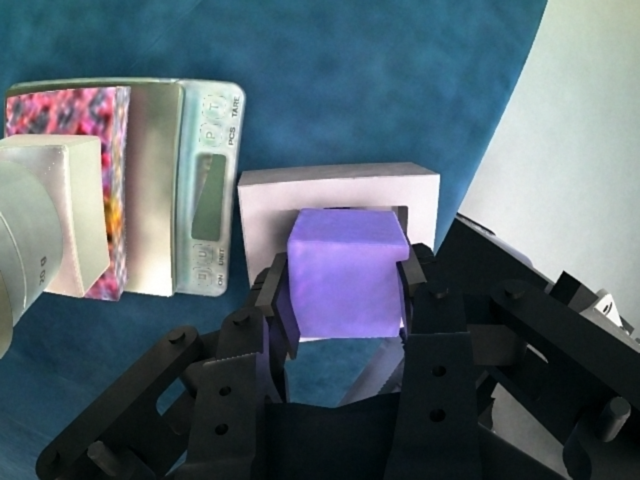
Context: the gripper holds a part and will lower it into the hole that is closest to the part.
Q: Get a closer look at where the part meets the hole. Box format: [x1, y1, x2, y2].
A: [200, 90, 450, 340]
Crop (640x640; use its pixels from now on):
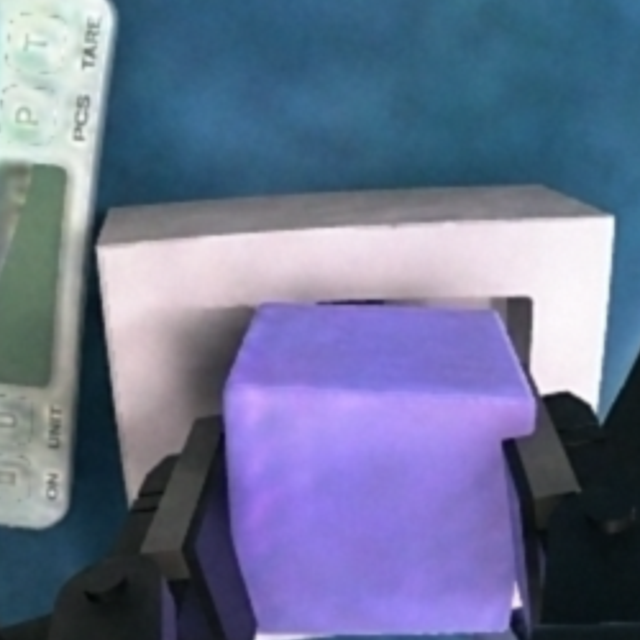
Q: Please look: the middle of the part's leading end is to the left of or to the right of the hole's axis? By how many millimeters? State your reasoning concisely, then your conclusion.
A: Leading end at x=377, y=407, hole at x=424, y=399
Gap along the axis ≈ 5.9 mm
Pushed straight in, it lands at x=369, y=392
Its miss has a component of 55.4 px left
Scale that way ≈ 5.75 px/mm
Offset = 55.4 / 5.75 = 9.6 mm
Answer: 9.6 mm left
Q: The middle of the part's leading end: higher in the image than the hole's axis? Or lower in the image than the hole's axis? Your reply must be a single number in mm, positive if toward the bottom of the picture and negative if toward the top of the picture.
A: -1.9
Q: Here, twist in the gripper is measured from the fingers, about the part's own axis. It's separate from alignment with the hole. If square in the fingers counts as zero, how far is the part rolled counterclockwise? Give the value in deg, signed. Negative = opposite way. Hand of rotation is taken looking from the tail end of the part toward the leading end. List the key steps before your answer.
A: Across its leading end, its midline runs from x=259, y=407 to x=495, y=407
Square in the fingers, that would run from x=263, y=426 to x=494, y=387
So it's rolled about 10° clockwise
Answer: -10
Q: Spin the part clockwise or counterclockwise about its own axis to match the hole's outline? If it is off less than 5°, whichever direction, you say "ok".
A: ok
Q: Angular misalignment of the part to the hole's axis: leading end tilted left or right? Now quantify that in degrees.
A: 13° right
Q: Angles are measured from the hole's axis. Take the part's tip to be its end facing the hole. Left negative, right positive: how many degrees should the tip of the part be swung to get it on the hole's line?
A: -13°
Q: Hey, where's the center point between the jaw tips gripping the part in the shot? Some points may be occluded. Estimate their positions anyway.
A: x=372, y=468
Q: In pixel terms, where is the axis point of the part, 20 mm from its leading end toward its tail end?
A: x=378, y=468
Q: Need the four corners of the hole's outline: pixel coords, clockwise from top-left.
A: x=307, y=303, x=536, y=287, x=521, y=482, x=314, y=507
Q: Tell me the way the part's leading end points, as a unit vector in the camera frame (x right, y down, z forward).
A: [0.07, -0.40, 0.92]
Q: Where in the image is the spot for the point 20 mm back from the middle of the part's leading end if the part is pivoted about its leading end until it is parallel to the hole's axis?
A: x=411, y=465
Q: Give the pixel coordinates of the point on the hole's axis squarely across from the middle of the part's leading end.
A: x=434, y=414
